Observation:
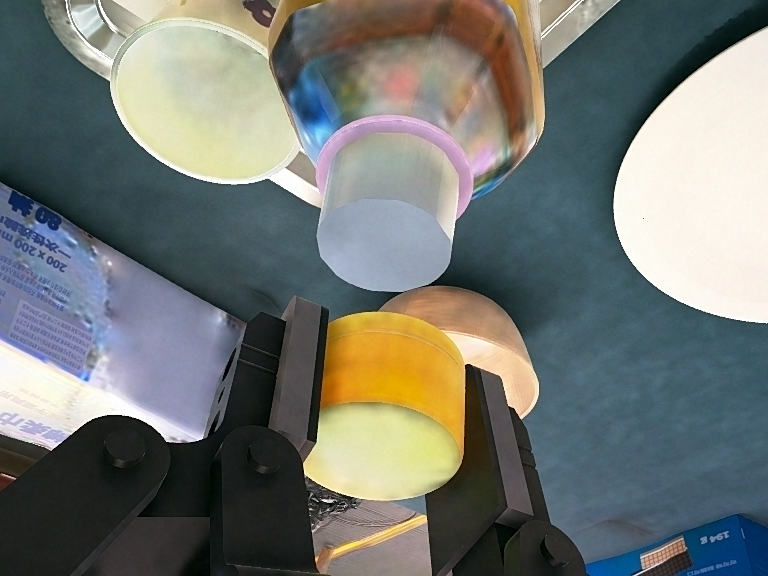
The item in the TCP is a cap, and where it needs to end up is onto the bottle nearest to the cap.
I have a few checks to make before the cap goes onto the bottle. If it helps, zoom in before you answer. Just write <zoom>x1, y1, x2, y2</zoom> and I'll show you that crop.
<zoom>160, 100, 600, 540</zoom>
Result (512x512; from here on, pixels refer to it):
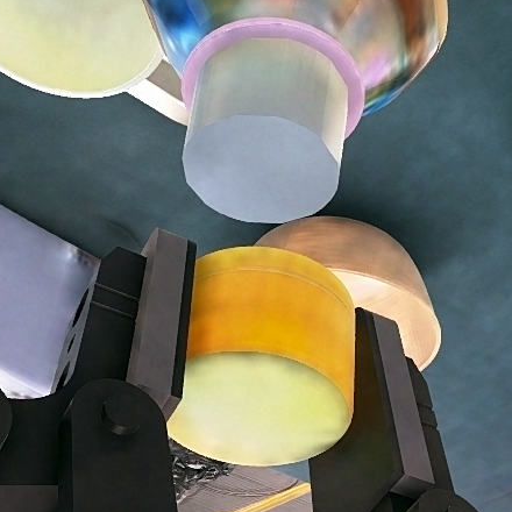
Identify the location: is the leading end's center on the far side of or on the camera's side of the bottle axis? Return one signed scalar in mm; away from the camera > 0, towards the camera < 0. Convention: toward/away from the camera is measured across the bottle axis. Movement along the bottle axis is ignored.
+15
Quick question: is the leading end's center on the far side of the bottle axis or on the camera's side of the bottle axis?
far side
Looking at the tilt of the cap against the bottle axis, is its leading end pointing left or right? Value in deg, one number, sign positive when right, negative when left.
-1.4
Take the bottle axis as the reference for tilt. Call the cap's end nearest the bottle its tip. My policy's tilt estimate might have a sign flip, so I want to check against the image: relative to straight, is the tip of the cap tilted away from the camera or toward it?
The tip is tilted away from the camera.
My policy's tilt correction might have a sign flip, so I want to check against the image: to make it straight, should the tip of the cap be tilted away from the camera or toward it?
The tip should be tilted toward the camera.
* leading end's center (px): (260, 311)
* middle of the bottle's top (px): (260, 172)
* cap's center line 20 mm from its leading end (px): (250, 411)
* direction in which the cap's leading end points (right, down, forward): [0.07, -0.69, 0.72]
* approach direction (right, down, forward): [0.11, -0.76, 0.64]
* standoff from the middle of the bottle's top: 18 mm
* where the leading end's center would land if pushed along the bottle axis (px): (270, 230)
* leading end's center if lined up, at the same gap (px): (248, 255)
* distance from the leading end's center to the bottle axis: 15 mm
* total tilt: 6.7°
